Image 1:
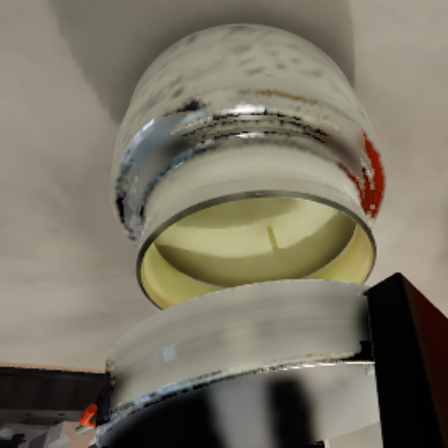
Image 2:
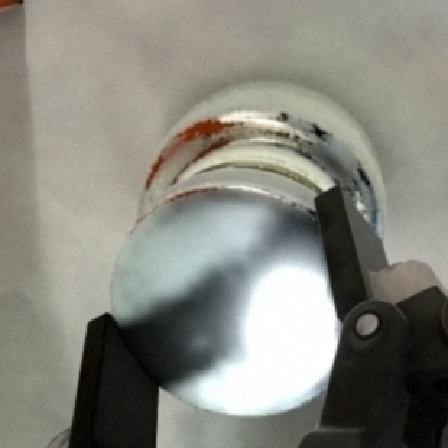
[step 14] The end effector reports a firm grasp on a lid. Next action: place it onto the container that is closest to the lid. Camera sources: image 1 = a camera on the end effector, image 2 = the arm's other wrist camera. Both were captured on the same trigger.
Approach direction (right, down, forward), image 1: [-0.14, -0.74, 0.66]
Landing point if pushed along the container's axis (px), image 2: (252, 253)
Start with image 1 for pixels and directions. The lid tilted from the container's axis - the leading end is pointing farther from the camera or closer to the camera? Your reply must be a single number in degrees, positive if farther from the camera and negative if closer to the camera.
0
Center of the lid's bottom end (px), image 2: (244, 284)
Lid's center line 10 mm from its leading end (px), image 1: (274, 407)
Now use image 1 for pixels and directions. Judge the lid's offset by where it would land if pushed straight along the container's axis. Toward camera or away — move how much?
2 mm toward the camera.
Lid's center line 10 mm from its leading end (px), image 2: (237, 303)
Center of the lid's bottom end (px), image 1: (268, 357)
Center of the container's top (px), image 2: (250, 260)
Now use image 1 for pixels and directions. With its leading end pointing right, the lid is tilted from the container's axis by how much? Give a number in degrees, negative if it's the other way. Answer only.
-2
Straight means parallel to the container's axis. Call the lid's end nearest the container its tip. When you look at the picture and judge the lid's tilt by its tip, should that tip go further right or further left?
The tip should go further right.
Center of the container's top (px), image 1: (262, 279)
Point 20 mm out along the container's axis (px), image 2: (240, 294)
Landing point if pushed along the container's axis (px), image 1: (262, 284)
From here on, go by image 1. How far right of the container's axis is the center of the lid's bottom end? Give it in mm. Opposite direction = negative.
0
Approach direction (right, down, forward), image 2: [0.07, -0.34, 0.94]
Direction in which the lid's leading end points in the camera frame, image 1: [-0.17, -0.73, 0.66]
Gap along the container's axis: 19 mm
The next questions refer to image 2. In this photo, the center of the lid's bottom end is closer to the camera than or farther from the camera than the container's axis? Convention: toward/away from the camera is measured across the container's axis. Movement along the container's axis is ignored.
Closer
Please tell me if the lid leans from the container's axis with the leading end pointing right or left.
Right
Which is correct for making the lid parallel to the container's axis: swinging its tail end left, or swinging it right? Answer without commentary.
Right
